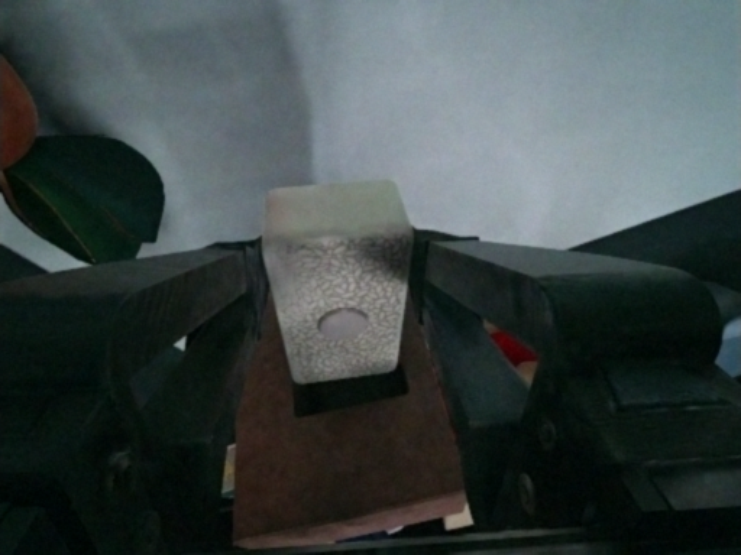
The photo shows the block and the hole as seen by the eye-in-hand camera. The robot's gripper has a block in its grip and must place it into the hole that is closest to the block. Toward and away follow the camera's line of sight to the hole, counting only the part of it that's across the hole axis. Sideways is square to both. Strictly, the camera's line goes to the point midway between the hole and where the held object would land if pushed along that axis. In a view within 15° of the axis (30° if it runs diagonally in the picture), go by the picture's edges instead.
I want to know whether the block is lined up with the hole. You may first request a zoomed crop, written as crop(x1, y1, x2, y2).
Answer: crop(120, 90, 470, 440)
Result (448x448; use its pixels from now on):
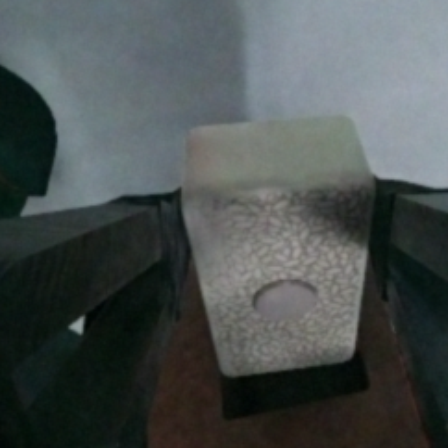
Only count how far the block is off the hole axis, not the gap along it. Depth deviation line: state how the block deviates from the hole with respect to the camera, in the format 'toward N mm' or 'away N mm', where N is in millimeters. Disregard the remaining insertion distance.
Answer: away 5.5 mm
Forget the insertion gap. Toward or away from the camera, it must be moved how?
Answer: Toward the camera
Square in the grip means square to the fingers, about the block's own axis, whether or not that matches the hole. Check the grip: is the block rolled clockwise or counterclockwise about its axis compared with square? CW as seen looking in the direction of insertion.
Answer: counterclockwise
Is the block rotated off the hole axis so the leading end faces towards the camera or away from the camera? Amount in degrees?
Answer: towards, 2°
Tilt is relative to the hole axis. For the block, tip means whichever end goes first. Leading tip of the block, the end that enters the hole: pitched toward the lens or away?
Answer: Toward the lens
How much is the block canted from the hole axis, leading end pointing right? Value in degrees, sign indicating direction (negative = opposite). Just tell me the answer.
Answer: -8
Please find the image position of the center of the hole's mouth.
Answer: (290, 361)
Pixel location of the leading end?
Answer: (284, 337)
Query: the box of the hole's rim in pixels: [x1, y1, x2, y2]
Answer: [218, 308, 371, 421]
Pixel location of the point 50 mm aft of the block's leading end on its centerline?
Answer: (274, 225)
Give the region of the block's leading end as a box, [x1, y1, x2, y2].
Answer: [223, 300, 350, 379]
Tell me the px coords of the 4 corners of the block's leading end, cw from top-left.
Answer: (223, 314), (337, 300), (350, 363), (225, 379)
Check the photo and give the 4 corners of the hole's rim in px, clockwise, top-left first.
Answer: (218, 337), (351, 308), (371, 388), (223, 421)
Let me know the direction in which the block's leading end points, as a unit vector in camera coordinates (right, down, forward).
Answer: [0.00, 0.67, 0.74]
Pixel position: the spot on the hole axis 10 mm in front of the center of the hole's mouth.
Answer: (284, 347)
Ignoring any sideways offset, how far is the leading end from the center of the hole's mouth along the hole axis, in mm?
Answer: 5.6 mm
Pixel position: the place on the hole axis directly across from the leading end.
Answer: (287, 354)
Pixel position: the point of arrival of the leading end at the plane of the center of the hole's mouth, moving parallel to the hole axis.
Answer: (288, 345)
